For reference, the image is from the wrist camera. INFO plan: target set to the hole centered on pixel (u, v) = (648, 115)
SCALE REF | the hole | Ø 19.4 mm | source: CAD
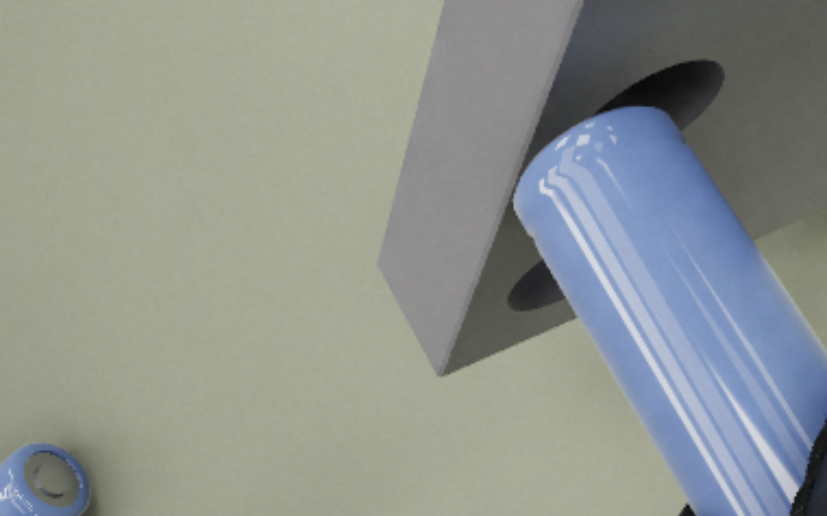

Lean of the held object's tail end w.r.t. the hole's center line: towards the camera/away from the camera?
towards

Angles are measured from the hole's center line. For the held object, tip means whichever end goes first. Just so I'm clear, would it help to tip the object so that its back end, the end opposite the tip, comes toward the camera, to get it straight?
No

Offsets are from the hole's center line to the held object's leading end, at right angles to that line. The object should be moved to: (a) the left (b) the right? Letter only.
b

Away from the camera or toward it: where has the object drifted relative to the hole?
Toward it

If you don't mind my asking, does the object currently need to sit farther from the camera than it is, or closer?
farther

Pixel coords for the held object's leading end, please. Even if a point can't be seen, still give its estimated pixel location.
[590, 158]

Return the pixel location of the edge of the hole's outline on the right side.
[723, 69]

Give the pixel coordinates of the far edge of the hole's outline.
[663, 143]

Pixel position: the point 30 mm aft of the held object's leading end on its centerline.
[747, 407]

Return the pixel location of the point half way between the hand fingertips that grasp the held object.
[801, 443]

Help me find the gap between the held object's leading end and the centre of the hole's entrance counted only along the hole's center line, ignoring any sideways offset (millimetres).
5.8 mm

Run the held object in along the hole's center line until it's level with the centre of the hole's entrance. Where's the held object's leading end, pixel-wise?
[562, 113]
